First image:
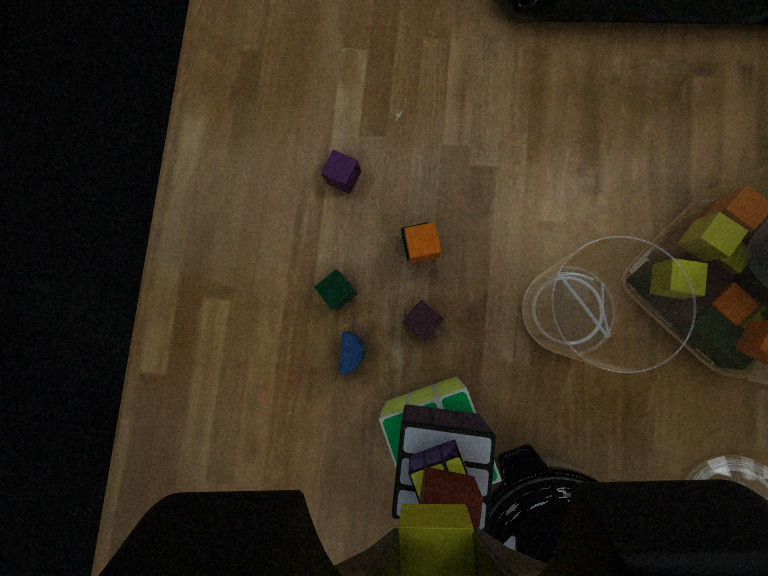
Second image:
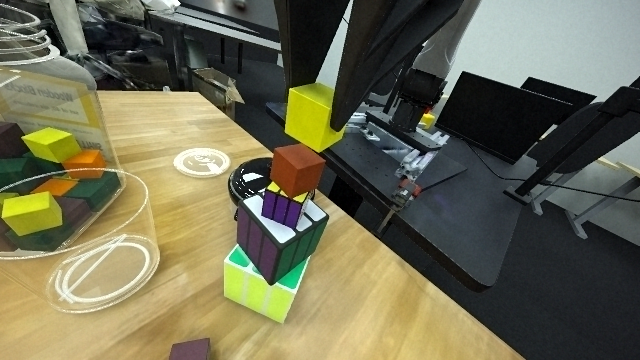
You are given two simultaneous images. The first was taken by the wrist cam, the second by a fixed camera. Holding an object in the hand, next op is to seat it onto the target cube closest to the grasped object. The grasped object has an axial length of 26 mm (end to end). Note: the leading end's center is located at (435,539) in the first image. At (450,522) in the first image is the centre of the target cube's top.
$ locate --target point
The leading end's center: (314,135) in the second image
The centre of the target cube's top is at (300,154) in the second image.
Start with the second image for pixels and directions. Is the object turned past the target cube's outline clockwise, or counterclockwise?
counterclockwise
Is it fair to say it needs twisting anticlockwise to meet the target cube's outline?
No
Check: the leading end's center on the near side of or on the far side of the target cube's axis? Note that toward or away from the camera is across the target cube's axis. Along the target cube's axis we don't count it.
near side
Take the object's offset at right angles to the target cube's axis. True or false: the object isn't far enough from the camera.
True
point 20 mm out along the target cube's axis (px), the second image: (307,127)
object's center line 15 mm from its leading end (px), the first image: (436,556)
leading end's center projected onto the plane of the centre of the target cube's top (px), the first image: (433,517)
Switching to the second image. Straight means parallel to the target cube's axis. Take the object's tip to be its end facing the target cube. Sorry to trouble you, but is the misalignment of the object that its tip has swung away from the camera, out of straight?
Yes
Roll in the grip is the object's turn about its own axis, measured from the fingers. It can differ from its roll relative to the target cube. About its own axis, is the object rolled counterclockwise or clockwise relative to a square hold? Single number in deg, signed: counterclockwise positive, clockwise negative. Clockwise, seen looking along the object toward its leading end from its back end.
-1
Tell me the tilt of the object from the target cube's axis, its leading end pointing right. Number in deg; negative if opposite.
3
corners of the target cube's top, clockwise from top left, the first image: (425,485), (483,497), (475,559), (416,546)
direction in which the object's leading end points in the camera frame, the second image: [-0.21, 0.72, 0.66]
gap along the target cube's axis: 17.9 mm
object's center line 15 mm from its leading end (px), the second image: (319,112)
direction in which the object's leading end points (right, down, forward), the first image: [0.10, 0.22, 0.97]
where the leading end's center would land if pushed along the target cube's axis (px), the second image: (307,160)
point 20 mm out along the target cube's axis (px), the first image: (454,547)
